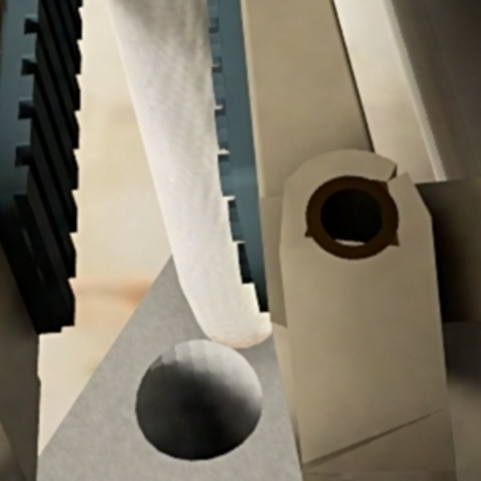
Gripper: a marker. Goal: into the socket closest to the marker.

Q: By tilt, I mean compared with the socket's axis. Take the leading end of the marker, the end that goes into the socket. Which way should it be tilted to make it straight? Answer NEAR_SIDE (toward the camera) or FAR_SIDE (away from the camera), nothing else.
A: NEAR_SIDE
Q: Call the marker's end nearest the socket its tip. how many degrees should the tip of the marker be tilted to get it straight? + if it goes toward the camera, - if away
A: +9°
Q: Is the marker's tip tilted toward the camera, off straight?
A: No.
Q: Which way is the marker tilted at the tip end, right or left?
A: Right
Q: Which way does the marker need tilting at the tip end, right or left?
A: Left
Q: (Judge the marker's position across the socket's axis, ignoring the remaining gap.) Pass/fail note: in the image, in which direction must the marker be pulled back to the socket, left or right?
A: Left
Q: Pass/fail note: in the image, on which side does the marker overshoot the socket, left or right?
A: Right
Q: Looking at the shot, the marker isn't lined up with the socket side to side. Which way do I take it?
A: Left
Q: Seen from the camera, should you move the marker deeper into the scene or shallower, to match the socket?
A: Shallower
